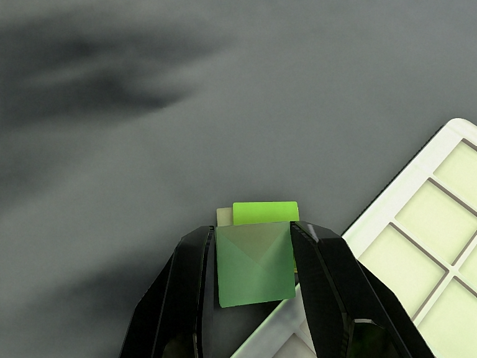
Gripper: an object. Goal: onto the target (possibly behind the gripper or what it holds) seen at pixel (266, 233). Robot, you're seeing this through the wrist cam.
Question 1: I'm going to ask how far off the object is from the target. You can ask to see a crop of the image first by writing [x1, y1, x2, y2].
[130, 88, 400, 358]
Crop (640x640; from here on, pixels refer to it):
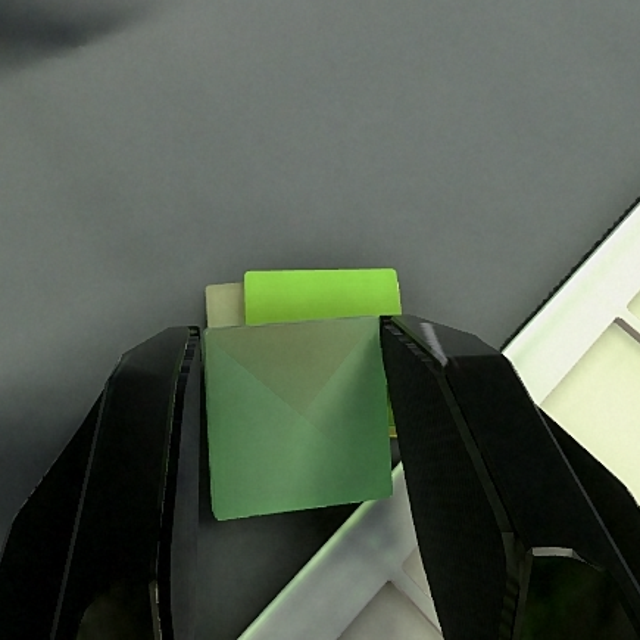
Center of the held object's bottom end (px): (295, 411)
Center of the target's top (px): (324, 344)
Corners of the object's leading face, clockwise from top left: (201, 327), (374, 314), (385, 491), (211, 513)
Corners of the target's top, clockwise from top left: (243, 269), (397, 267), (414, 425), (245, 429)
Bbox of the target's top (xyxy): [243, 267, 414, 429]
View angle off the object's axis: 18°
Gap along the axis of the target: 8.8 mm
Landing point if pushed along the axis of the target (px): (292, 421)
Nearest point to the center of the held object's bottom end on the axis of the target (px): (329, 329)

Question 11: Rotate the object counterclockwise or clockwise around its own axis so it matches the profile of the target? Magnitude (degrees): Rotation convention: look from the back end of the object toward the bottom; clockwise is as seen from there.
4° clockwise

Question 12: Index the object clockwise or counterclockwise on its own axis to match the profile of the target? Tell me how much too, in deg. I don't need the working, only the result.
4° clockwise

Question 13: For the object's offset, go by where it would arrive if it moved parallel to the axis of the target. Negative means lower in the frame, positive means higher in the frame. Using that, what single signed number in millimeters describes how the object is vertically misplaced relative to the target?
-12.5 mm

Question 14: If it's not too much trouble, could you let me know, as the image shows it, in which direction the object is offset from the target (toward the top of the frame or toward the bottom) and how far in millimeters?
Toward the bottom of the frame, 12.5 mm

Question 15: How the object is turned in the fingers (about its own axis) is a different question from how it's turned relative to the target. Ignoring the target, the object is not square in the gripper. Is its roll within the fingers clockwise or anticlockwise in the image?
Anticlockwise

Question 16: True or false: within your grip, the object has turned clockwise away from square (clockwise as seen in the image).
False

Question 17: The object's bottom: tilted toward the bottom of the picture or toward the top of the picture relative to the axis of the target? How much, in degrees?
21° up

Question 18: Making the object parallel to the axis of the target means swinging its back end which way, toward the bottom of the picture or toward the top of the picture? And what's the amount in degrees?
21° up

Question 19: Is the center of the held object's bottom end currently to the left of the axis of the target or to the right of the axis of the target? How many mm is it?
5.6 mm left
